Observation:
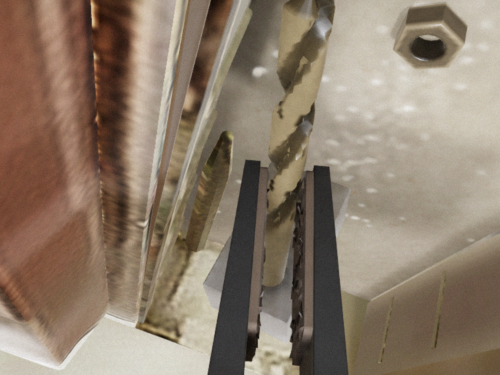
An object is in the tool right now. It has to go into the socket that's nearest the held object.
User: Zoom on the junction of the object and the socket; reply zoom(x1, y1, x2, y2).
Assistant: zoom(190, 220, 330, 360)
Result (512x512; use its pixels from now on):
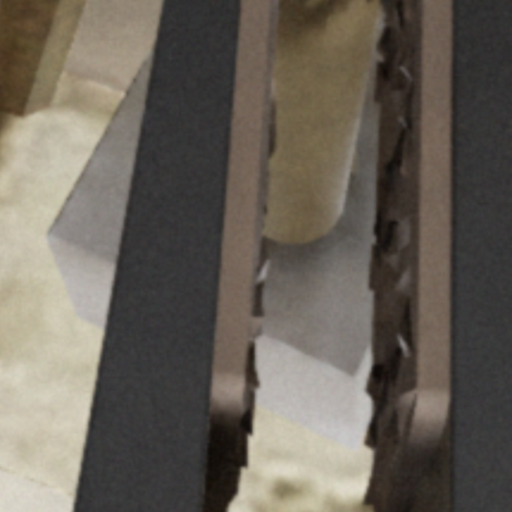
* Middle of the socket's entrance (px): (304, 157)
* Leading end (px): (291, 200)
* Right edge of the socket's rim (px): (357, 153)
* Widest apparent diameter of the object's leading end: 104 px
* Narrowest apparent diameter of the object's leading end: 92 px
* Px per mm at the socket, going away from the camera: 9.0
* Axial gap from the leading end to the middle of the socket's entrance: 5.4 mm
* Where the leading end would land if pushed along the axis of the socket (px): (293, 219)
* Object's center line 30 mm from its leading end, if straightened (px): (281, 77)
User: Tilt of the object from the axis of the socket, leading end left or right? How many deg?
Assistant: Left, 6°
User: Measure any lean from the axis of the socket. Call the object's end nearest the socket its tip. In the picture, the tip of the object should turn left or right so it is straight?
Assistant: right
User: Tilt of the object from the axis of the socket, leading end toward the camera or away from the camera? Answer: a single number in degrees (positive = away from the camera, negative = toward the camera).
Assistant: -6
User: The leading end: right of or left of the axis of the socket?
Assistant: Left
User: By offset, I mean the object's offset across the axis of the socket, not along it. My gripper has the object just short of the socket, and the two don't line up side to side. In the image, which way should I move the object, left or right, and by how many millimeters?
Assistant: Right, 1.6 mm
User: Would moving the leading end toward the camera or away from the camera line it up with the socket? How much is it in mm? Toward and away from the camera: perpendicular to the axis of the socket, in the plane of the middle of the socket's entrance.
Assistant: Away, 6.7 mm
